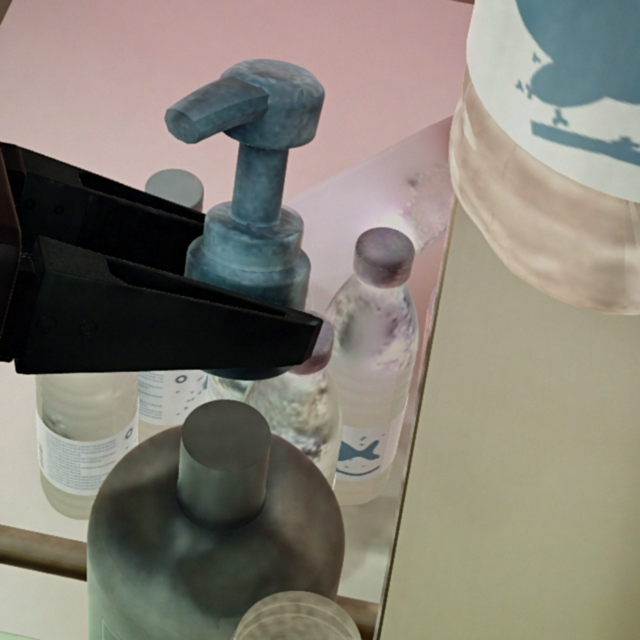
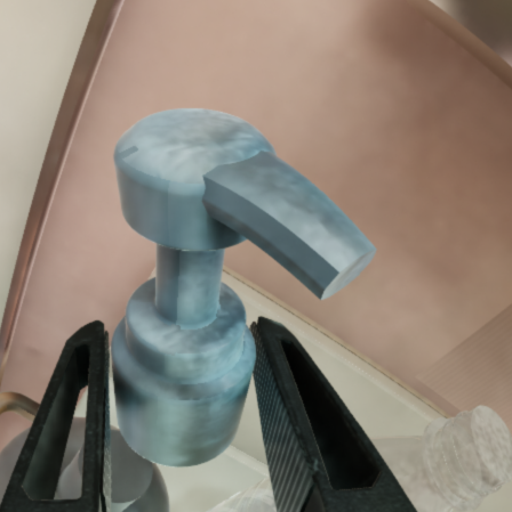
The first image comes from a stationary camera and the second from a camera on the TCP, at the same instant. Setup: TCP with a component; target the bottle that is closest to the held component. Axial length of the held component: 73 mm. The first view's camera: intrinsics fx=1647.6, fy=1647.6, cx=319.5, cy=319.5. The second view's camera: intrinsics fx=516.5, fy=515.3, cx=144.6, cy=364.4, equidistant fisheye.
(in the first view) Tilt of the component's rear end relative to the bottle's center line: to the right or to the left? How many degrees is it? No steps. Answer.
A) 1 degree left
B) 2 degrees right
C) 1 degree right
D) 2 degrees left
B
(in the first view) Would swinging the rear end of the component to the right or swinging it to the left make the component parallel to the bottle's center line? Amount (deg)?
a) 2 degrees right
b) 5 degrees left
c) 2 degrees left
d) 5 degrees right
c
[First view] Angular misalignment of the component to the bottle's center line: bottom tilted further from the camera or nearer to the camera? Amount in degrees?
nearer, 22 degrees
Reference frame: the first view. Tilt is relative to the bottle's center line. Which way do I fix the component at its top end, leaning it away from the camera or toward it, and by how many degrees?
Toward the camera, 22°
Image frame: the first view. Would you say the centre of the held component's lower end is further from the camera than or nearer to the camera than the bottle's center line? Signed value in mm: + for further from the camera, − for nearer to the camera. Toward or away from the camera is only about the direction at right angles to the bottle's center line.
-3.5
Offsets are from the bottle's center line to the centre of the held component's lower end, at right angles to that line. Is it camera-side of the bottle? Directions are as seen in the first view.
Yes.
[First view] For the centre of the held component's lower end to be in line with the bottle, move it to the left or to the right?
left
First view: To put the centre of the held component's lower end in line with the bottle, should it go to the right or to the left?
left
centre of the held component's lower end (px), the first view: (237, 351)
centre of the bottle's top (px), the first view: (226, 434)
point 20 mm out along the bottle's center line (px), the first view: (230, 387)
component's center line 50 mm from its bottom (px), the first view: (262, 161)
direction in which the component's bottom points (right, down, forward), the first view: [-0.14, 0.88, 0.45]
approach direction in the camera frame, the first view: [-0.10, 0.65, 0.75]
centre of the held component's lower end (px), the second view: (178, 414)
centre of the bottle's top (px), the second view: (116, 465)
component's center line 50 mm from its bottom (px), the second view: (190, 247)
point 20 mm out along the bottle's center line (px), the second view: (138, 440)
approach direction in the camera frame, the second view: [-0.35, 0.50, 0.79]
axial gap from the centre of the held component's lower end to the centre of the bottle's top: 38.6 mm
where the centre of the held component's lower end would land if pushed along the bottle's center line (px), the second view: (127, 467)
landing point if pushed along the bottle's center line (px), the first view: (228, 445)
